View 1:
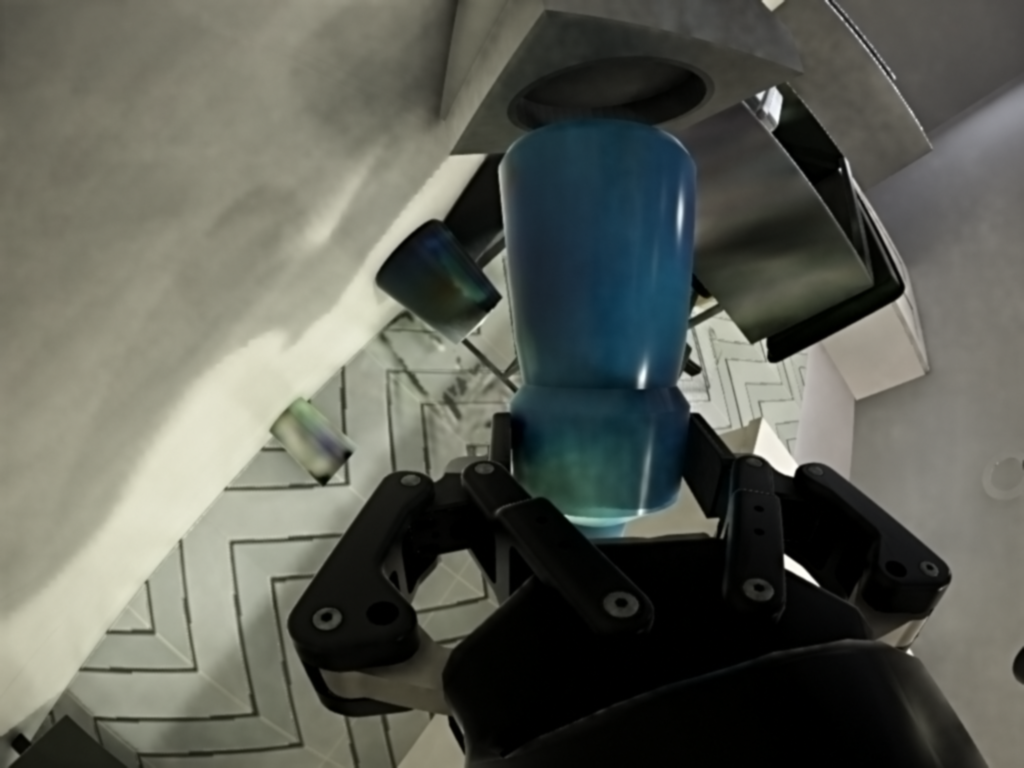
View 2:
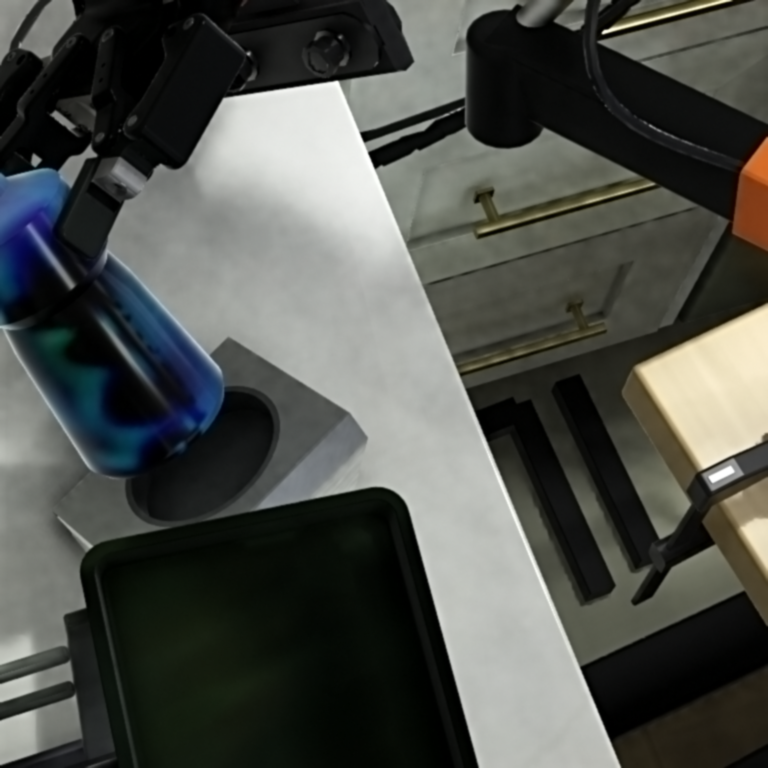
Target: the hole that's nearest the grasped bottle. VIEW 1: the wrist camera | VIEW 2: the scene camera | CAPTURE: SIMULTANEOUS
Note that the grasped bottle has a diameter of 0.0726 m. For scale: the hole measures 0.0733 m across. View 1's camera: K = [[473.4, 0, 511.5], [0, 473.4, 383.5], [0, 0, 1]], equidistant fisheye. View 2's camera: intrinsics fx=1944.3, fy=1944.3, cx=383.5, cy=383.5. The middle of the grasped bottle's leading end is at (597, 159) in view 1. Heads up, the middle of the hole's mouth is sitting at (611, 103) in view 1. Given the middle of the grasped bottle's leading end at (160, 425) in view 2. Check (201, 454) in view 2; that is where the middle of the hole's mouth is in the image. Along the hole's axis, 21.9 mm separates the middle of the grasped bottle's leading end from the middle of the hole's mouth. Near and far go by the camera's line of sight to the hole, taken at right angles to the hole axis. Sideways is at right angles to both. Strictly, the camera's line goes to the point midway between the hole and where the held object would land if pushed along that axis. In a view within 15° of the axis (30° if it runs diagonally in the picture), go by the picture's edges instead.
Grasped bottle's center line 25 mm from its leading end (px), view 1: (599, 222)
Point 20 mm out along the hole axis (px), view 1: (621, 151)
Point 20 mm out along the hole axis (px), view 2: (179, 427)
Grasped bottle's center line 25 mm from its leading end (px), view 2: (129, 384)
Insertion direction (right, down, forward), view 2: [0.44, 0.63, 0.64]
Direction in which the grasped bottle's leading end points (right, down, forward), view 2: [0.49, 0.72, 0.50]
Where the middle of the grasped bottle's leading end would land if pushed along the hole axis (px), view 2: (185, 455)
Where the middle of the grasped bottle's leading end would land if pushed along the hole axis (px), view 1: (587, 106)

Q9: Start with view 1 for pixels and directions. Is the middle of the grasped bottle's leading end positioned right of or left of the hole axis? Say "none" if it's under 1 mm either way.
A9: Left

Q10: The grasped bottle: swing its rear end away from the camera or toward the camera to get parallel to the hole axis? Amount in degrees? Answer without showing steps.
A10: Away, 8°

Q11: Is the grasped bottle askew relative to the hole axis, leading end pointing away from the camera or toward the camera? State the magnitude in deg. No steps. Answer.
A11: Away, 8°

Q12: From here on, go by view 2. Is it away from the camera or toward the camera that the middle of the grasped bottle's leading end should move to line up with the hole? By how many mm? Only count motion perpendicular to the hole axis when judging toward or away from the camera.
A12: Toward, 7.4 mm

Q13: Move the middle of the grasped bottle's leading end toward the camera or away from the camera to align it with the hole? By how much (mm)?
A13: Toward, 7.4 mm
